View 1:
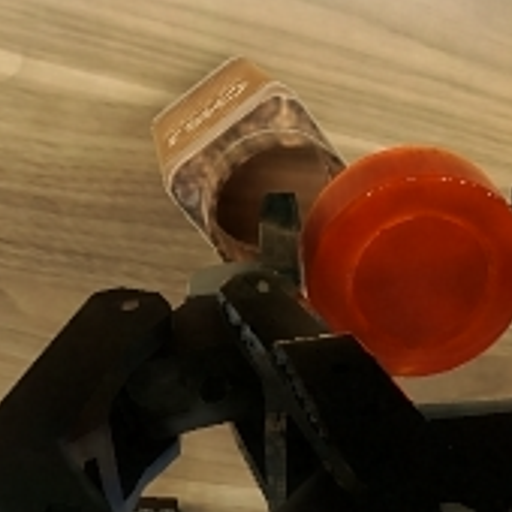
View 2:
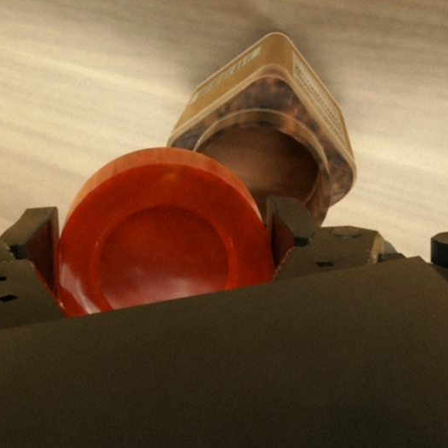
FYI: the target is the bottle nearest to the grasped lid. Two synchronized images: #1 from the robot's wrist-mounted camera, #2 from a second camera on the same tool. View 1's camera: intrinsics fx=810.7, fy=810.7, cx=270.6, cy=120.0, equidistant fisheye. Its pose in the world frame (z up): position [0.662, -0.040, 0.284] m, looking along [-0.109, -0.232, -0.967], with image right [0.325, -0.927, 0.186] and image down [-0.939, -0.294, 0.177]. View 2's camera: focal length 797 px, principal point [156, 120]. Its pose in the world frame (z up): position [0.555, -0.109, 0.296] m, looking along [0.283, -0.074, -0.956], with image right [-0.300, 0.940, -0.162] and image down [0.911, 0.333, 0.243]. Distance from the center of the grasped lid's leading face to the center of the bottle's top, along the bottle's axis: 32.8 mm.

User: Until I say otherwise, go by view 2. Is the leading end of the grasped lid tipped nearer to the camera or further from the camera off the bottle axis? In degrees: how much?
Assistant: further, 8°

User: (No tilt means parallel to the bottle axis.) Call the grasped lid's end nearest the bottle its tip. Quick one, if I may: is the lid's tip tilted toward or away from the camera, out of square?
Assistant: Away

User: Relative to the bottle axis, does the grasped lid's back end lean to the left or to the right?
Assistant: right

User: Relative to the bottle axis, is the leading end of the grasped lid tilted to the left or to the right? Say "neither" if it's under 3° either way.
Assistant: left

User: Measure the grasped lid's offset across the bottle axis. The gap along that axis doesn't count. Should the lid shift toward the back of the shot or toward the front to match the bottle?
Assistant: Toward the front
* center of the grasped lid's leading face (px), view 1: [407, 248]
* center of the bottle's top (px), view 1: [286, 216]
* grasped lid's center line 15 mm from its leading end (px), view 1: [421, 281]
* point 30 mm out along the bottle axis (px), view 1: [316, 258]
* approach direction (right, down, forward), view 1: [-0.19, -0.18, 0.97]
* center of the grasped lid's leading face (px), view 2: [163, 246]
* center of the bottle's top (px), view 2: [255, 191]
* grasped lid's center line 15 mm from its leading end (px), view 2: [164, 269]
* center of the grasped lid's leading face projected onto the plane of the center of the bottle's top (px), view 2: [182, 196]
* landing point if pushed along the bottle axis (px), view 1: [361, 204]

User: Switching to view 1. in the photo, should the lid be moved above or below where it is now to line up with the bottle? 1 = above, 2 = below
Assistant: 2

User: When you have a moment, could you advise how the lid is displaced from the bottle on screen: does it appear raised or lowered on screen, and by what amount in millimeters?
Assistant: Raised, 2 mm
